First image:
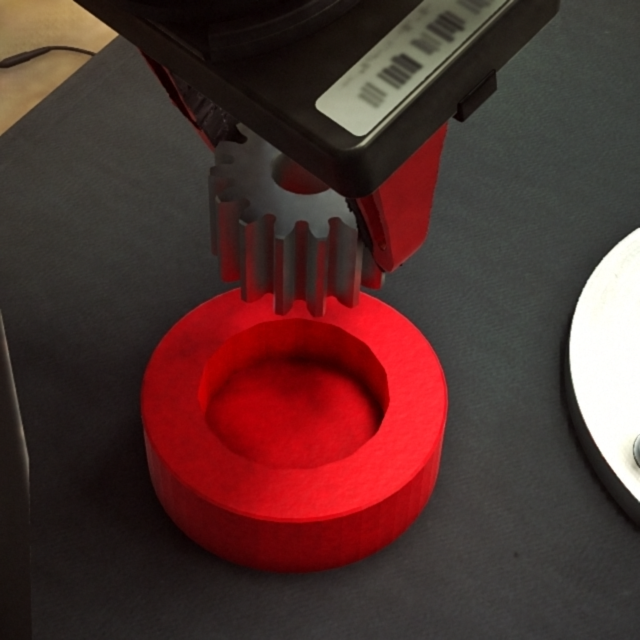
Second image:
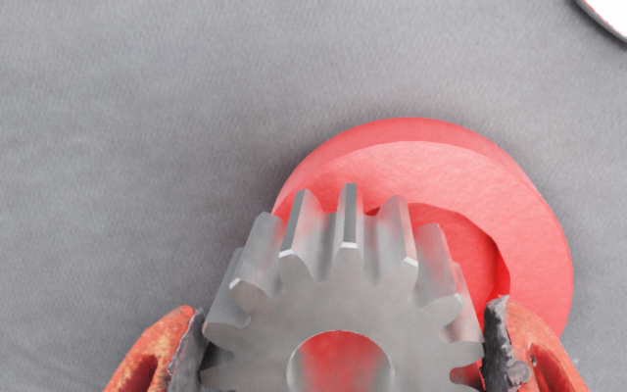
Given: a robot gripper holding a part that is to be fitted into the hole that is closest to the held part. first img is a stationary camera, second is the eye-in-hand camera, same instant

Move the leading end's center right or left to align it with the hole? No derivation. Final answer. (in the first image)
Left
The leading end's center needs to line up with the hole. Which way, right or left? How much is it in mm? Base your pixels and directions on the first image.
Left, 1.9 mm
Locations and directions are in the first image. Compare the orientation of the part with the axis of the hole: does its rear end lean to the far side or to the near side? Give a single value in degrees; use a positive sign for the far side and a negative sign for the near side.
-1
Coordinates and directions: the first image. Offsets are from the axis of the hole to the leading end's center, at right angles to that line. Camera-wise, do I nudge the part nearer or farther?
nearer
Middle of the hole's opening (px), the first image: (294, 390)
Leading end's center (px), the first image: (303, 249)
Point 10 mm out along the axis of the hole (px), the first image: (294, 363)
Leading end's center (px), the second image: (344, 291)
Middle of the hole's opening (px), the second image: (409, 295)
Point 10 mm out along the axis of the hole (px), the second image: (411, 318)
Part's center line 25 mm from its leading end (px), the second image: (340, 375)
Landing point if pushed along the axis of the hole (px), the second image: (349, 232)
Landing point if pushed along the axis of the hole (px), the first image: (302, 325)
